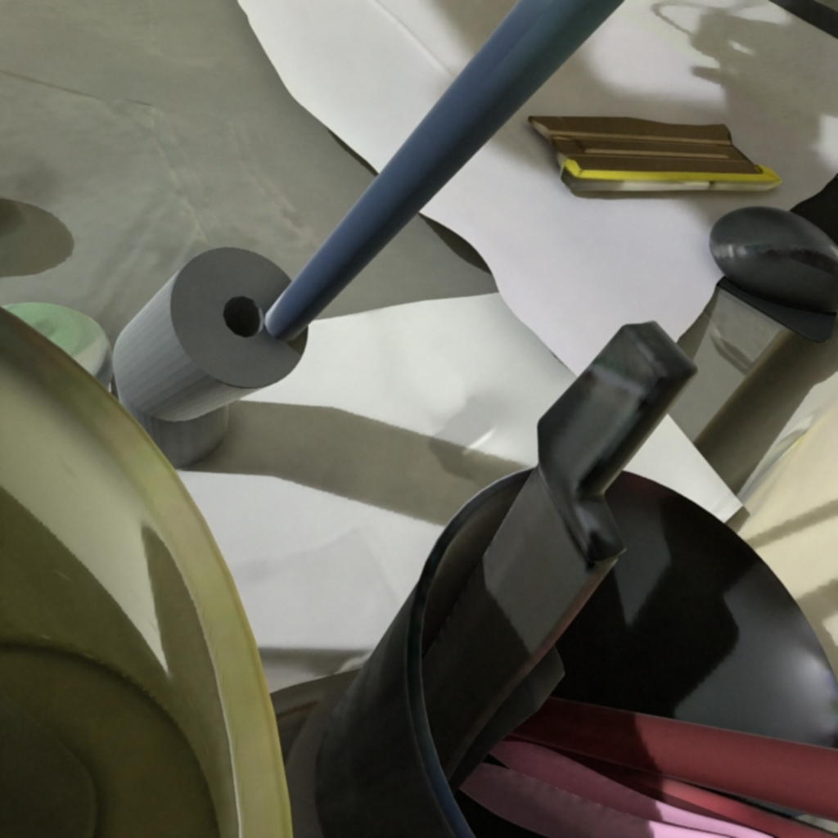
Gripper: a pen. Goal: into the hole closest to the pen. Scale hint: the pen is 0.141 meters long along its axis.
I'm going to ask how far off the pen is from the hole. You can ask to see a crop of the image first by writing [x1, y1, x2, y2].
[200, 210, 380, 390]
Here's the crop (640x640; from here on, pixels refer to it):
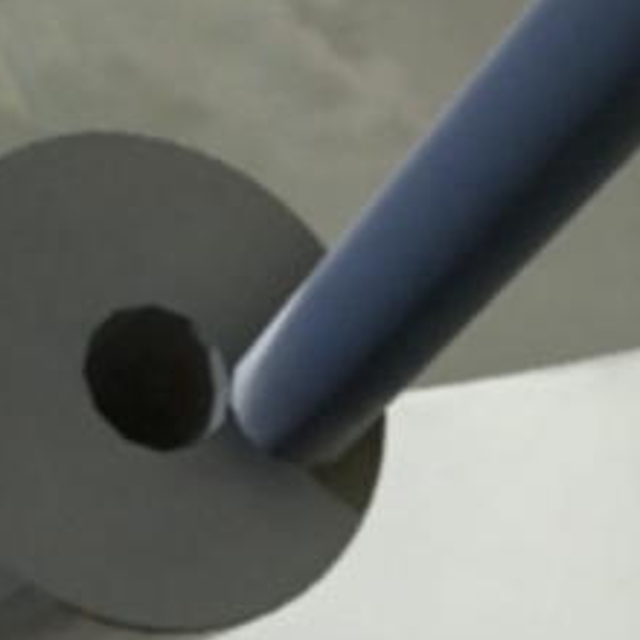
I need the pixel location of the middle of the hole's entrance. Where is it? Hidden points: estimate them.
(157, 378)
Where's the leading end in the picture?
(291, 410)
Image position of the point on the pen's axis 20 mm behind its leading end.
(409, 277)
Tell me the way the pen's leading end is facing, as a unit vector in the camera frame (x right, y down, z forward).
[-0.52, 0.27, 0.81]
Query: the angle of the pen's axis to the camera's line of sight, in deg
31.2
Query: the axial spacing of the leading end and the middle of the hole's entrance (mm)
1.6
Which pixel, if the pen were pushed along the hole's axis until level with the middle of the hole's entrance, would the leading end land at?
(280, 416)
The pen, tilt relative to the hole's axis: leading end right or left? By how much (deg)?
5.5° right
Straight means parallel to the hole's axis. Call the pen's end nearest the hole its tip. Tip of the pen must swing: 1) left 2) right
1
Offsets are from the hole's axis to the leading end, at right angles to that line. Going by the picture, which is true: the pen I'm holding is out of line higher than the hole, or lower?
lower
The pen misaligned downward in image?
Yes
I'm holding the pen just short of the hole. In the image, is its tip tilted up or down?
Down
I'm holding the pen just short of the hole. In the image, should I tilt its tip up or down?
Up
